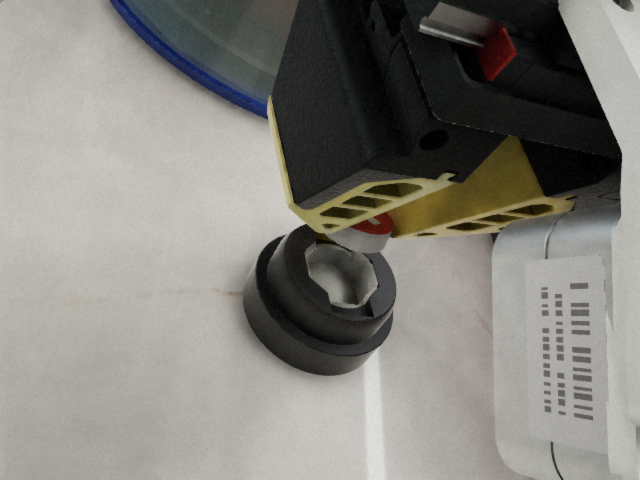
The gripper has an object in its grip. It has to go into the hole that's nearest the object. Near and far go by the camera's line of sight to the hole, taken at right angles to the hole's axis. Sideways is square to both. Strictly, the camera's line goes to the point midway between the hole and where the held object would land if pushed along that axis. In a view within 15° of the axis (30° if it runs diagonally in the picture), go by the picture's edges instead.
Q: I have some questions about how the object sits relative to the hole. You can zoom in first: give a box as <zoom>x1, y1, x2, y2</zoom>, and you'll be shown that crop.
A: <zoom>240, 170, 430, 360</zoom>
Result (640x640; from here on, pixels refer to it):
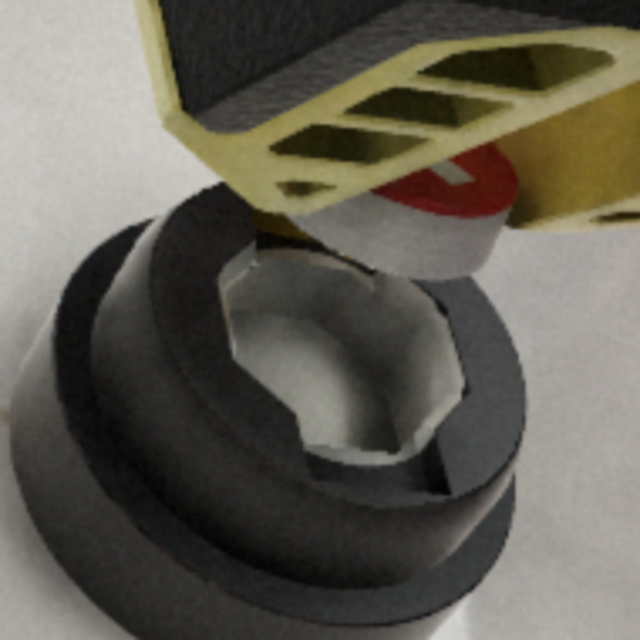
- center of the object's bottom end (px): (377, 214)
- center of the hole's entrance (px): (348, 346)
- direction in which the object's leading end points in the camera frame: [-0.33, 0.83, 0.46]
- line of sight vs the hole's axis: 48°
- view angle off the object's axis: 64°

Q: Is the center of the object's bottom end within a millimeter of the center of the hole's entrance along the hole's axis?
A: no
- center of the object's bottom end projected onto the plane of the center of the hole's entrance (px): (306, 318)

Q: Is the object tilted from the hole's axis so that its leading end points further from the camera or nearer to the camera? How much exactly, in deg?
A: nearer, 12°
